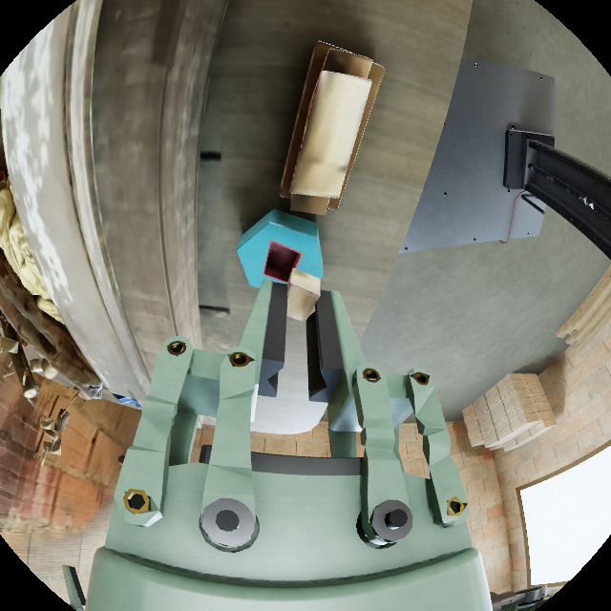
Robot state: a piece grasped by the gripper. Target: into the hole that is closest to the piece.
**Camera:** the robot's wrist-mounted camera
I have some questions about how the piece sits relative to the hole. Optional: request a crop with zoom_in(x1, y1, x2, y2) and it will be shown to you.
zoom_in(250, 220, 360, 330)
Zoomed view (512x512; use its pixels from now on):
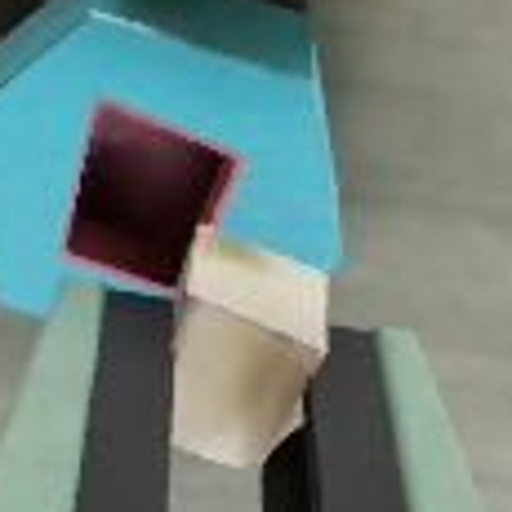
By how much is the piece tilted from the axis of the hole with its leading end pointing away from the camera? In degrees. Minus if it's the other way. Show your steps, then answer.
Leading end at (232, 311)
10 mm back along its center line: (229, 377)
If it were straight, that would be at (229, 375)
The difference has a component of 2.1 px away from the camera
At about 7.34 px/mm, that's 2.1 / 7.34 = 0.3 mm
Its rear end leans asin(0.3 / 10) = 2° that way, so its leading end points towards the camera
Answer: -2
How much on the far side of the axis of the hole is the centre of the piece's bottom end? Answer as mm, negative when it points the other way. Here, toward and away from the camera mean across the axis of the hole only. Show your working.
Leading end at (232, 311), hole at (141, 201)
Gap along the axis ≈ 16.2 mm
Pushed straight in, it lands at (236, 223)
Its miss has a component of 12.5 px away from the camera
Scale that way ≈ 7.03 px/mm
Offset = 12.5 / 7.03 = 1.8 mm
Answer: 1.8
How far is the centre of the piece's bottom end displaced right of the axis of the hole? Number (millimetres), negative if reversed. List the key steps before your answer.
Leading end at (232, 311), hole at (141, 201)
Gap along the axis ≈ 16.2 mm
Pushed straight in, it lands at (236, 223)
Its miss has a component of 96.7 px right
Scale that way ≈ 8.7 px/mm
Offset = 96.7 / 8.7 = 11.1 mm
Answer: 11.1
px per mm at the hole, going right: 8.7
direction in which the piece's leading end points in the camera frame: [0.01, -0.71, 0.70]
